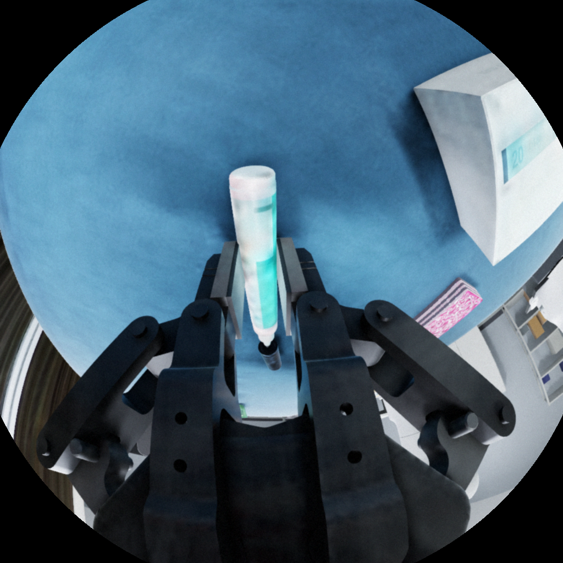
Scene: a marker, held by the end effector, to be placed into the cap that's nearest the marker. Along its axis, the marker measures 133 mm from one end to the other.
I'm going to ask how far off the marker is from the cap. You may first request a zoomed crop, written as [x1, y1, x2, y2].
[220, 300, 320, 400]
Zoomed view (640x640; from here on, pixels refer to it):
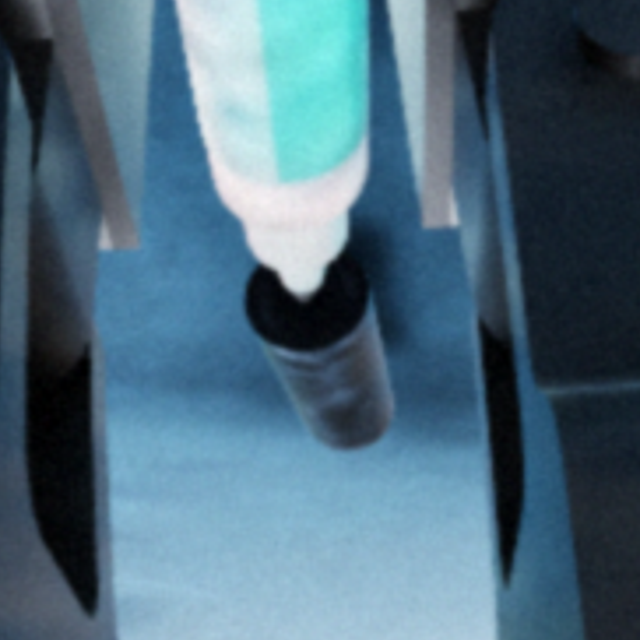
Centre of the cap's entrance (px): [306, 294]
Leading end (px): [304, 294]
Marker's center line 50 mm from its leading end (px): [279, 68]
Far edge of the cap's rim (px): [291, 255]
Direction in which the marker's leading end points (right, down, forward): [-0.01, 0.68, 0.74]
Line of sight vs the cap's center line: 27°
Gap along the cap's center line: 4.6 mm
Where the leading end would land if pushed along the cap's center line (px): [310, 310]
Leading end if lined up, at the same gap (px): [300, 279]
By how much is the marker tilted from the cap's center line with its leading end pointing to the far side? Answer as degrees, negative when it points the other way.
2
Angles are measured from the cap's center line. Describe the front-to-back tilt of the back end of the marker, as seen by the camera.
Leaning toward the camera
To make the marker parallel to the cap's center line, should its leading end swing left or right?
Right
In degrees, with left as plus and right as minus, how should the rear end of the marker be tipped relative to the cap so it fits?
+6°
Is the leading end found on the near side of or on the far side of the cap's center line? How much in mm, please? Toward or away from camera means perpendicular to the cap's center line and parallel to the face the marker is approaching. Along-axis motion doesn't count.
Near side, 2.3 mm
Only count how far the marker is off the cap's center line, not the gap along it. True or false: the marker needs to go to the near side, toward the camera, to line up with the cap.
False
